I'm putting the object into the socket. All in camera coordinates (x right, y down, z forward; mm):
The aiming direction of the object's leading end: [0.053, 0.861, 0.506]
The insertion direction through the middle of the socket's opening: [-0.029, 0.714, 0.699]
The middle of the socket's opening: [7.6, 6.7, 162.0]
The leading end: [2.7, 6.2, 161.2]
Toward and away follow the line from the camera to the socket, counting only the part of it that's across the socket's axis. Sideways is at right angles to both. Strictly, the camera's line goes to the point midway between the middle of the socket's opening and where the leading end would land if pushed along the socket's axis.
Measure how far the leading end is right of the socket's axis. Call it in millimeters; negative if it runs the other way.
-4.9
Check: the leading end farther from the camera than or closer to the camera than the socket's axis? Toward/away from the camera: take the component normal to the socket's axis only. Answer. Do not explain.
closer
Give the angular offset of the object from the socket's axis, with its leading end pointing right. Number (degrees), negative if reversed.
6
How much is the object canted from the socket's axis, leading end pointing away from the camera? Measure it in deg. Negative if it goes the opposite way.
-14
